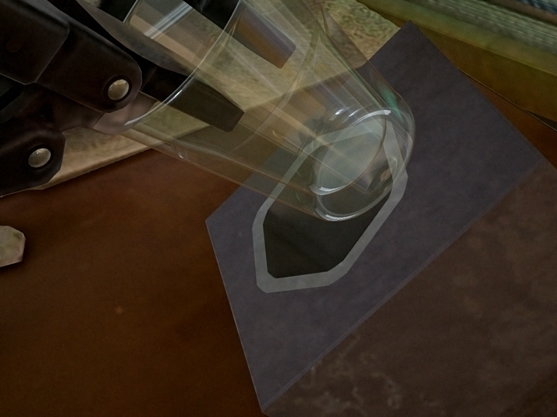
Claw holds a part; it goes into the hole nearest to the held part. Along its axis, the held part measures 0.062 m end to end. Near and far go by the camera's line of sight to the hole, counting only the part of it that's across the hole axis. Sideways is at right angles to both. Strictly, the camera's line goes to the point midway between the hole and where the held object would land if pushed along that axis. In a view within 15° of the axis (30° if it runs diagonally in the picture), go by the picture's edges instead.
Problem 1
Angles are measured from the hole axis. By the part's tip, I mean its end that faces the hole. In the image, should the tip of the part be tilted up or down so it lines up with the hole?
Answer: down

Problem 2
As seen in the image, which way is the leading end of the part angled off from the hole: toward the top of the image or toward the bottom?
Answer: top

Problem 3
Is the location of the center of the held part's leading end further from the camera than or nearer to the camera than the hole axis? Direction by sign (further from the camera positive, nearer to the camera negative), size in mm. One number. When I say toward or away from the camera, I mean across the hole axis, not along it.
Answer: -5.9

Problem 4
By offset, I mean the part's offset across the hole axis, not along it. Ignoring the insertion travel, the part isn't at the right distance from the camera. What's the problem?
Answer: It's too close to the camera.

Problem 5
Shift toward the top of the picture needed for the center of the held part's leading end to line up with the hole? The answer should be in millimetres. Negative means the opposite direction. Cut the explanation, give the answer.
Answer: -14.9

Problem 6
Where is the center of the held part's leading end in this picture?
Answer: (362, 160)

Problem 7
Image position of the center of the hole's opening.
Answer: (323, 204)

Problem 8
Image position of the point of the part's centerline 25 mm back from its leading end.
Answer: (292, 109)

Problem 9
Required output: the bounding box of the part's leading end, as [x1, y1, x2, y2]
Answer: [310, 99, 418, 223]

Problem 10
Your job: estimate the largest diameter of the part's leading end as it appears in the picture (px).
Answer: 142

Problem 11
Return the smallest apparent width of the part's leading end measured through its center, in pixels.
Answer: 83

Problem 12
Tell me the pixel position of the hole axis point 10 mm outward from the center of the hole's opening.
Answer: (298, 184)

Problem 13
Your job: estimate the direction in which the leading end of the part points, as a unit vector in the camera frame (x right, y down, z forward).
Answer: [0.71, 0.45, 0.55]

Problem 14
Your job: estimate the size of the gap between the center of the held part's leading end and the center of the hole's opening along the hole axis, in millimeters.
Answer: 3.5

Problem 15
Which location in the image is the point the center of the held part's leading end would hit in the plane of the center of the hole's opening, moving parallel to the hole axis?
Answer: (370, 168)

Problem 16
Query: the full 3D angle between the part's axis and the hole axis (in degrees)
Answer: 4
